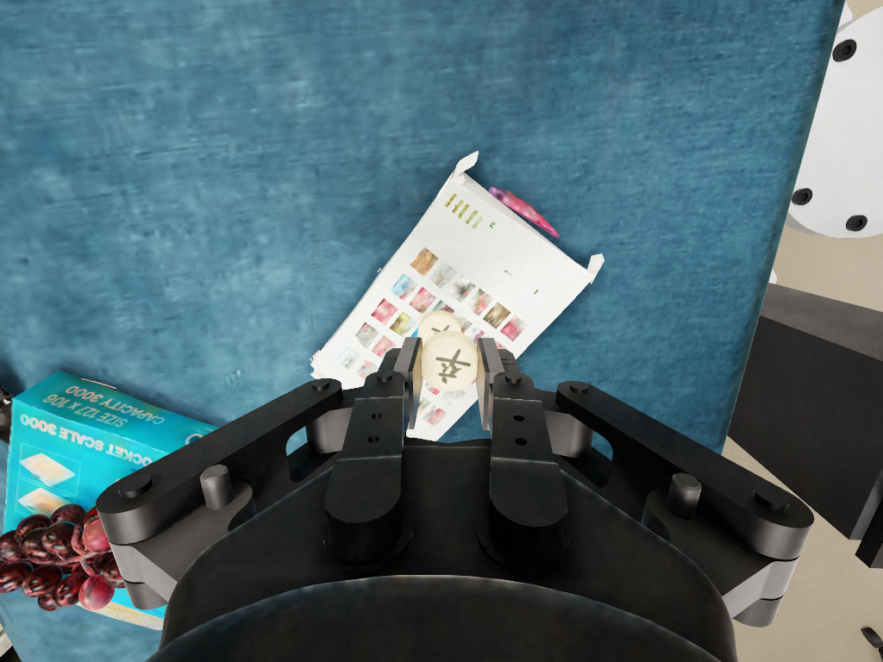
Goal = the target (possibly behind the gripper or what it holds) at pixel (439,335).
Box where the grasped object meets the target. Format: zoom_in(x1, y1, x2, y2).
zoom_in(370, 210, 550, 390)
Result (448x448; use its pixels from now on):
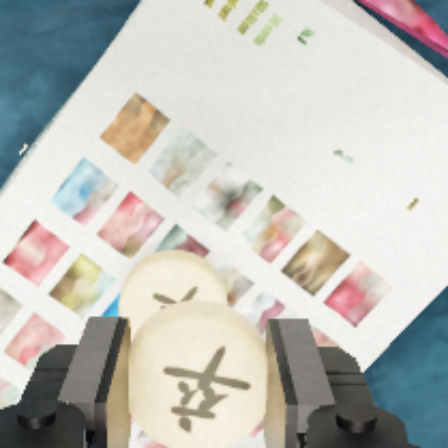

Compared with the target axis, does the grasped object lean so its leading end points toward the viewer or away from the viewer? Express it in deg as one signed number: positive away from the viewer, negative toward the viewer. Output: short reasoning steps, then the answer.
If it were straight, the grasped object would be seen about 23° from end-on
It's seen about 24° from end-on
Its tail end leans 24 - 23 = 1° away from the viewer, so its leading end points toward the viewer
Answer: -1

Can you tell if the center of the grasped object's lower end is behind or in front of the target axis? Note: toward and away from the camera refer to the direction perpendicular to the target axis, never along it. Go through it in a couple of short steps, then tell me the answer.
Leading end at (197, 365), target at (172, 312)
Gap along the axis ≈ 49.4 mm
Pushed straight on, it lands at (200, 280)
Its miss has a component of 34.7 px toward the viewer
Scale that way ≈ 4.16 px/mm
Offset = 34.7 / 4.16 = 8.3 mm
Answer: In front

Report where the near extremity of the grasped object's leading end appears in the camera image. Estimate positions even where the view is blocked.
(202, 297)

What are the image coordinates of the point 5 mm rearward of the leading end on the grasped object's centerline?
(197, 376)

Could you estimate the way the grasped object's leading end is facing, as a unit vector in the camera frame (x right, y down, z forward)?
[0.03, -0.34, 0.94]

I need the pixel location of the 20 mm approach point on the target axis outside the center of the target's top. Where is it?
(169, 345)

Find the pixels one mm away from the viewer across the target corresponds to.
4.1

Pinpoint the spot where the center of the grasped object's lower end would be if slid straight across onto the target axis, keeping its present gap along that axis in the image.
(163, 405)
